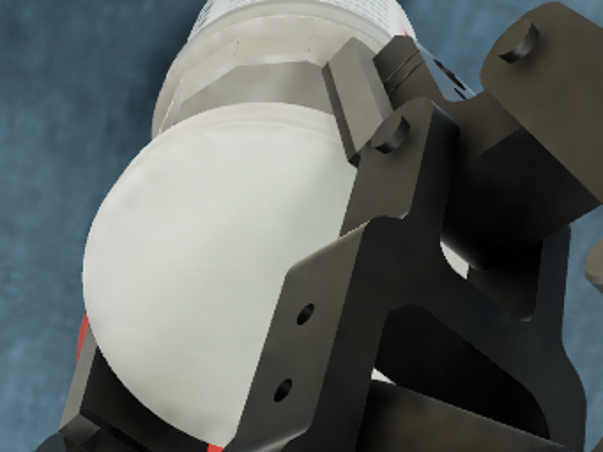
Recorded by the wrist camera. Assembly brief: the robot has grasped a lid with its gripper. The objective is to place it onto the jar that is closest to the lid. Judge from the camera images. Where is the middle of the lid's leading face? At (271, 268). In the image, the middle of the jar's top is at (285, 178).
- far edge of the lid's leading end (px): (247, 414)
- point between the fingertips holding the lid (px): (268, 207)
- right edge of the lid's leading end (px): (445, 300)
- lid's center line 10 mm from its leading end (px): (261, 298)
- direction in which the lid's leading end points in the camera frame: [0.15, -0.35, 0.92]
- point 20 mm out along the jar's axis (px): (275, 242)
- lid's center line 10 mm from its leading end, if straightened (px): (265, 307)
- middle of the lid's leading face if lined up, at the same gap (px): (272, 261)
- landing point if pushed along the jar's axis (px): (283, 184)

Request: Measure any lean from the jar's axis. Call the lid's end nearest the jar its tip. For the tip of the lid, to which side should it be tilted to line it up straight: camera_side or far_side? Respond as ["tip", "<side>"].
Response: ["tip", "camera_side"]

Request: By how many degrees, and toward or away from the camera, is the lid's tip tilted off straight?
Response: 8 degrees, away from the camera.

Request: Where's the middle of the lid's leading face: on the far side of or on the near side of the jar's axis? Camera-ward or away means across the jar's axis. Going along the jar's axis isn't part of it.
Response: far side

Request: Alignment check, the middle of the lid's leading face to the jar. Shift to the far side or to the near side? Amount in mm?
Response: 1.2 mm to the near side

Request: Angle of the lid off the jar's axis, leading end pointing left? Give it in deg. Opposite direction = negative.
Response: -4
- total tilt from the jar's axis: 9°
